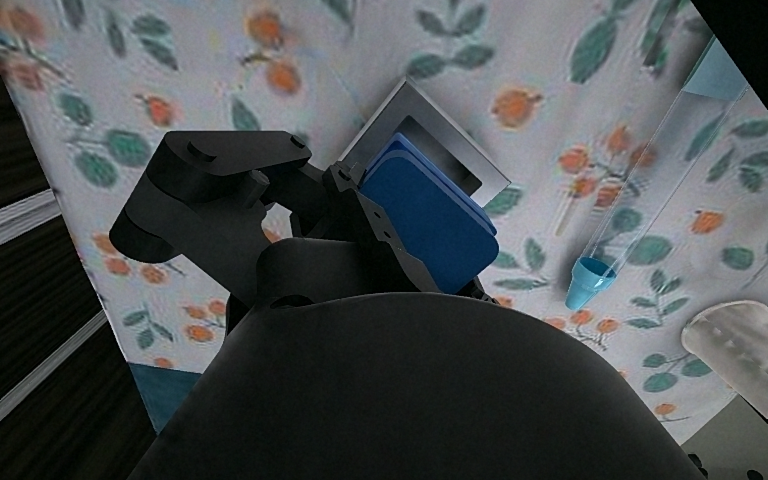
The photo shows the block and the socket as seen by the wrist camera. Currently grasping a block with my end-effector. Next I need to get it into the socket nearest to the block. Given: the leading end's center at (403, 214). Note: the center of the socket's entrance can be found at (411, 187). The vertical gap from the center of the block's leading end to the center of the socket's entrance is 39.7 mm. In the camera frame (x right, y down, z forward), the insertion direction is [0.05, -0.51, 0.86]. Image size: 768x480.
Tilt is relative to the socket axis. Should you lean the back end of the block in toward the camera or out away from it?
away
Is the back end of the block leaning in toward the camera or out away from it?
toward
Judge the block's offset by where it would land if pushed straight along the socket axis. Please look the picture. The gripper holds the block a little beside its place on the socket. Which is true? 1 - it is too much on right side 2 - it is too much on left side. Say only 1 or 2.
2
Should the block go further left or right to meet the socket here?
right
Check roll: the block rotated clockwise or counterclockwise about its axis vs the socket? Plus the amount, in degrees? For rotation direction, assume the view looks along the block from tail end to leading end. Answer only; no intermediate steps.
0°
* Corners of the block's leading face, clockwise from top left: (398, 130), (485, 211), (407, 284), (323, 217)
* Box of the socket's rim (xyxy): [342, 113, 484, 247]
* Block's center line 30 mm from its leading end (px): (402, 236)
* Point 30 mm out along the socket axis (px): (412, 207)
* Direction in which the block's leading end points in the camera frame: [0.06, -0.41, 0.91]
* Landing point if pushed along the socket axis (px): (403, 187)
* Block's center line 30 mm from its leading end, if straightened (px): (402, 242)
